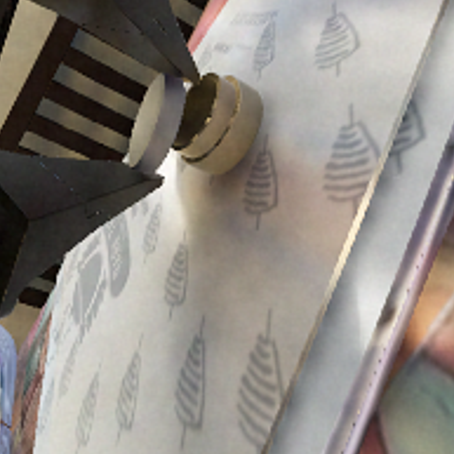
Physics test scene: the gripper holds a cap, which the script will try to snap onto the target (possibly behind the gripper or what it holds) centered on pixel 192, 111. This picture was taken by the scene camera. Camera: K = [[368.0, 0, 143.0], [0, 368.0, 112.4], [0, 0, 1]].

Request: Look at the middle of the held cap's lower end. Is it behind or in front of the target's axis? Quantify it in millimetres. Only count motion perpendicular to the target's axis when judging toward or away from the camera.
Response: Hard to tell from this view: probably between 1 mm behind and 11 mm behind. A closer look or another angle would help.
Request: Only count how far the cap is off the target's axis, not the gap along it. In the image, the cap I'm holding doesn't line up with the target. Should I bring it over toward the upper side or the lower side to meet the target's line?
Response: upper
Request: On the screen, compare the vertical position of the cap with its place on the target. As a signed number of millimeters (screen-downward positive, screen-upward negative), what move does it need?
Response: -10 mm
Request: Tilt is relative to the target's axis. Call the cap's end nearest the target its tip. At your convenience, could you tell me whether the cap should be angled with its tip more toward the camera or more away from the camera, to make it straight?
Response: Away
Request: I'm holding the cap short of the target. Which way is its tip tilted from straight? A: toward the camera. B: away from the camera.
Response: A
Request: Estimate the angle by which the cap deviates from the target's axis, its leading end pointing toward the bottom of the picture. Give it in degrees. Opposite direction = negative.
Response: -8.3
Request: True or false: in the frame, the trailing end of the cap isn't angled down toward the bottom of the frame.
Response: False
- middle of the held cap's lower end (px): x=164, y=126
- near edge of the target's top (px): x=210, y=118
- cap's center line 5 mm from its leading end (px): x=152, y=122
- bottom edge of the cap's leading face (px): x=148, y=173
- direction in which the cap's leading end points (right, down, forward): [0.93, 0.32, 0.18]
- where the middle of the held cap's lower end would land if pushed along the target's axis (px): x=176, y=132
